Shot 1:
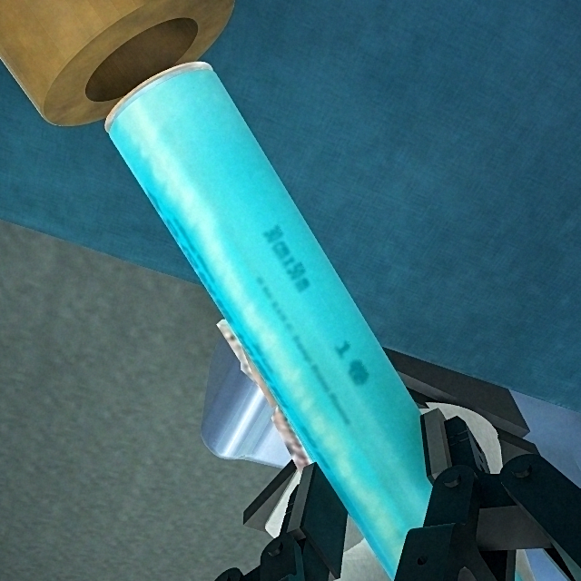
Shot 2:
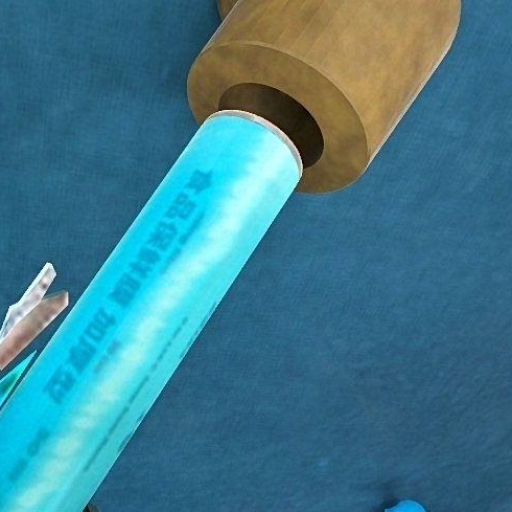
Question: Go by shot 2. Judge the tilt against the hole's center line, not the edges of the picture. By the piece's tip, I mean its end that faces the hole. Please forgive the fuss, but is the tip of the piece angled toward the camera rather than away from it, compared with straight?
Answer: No
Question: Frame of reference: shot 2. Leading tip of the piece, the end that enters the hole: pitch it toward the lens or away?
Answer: Toward the lens
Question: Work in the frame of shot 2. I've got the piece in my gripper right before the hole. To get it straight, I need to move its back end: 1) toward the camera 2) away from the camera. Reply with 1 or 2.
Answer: 2
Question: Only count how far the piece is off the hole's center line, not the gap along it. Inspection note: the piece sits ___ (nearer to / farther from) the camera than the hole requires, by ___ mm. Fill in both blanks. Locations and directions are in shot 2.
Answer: Nearer to, 3 mm
